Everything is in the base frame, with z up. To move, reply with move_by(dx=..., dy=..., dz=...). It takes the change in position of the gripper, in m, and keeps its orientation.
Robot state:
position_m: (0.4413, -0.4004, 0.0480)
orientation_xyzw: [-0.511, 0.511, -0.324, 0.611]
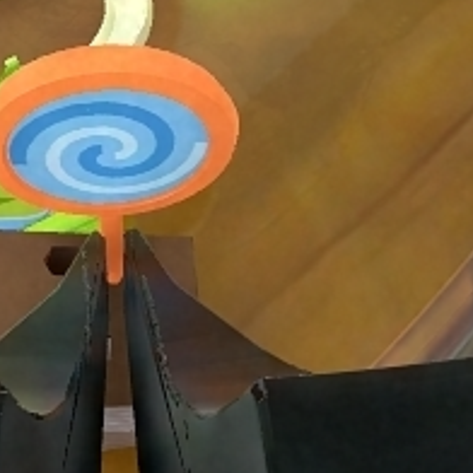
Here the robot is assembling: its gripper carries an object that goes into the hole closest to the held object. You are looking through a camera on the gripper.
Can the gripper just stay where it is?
move_by(dx=0.0000, dy=0.0000, dz=0.0000)
